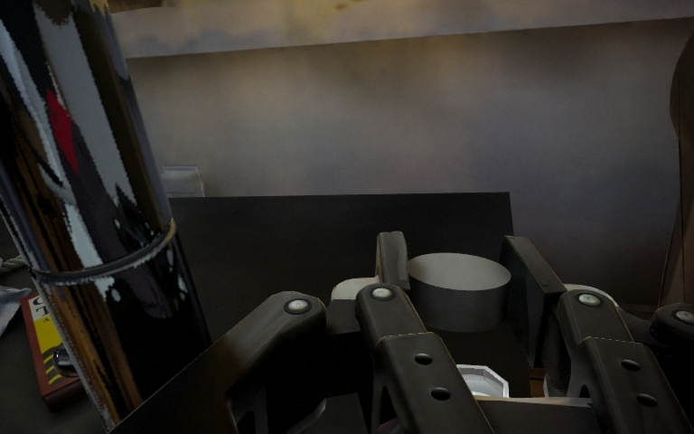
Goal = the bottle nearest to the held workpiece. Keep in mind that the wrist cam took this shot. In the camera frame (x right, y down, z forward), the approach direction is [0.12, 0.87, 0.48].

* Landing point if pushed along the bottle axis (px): [457, 391]
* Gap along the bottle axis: 33.7 mm
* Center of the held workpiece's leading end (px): [454, 308]
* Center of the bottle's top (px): [471, 391]
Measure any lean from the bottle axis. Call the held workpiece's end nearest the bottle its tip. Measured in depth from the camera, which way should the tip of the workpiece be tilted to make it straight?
Away from the camera
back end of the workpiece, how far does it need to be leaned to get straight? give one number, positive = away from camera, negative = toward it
-15°
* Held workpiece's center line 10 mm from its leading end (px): [456, 276]
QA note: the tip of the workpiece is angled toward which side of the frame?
Left
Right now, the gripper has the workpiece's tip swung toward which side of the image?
Left
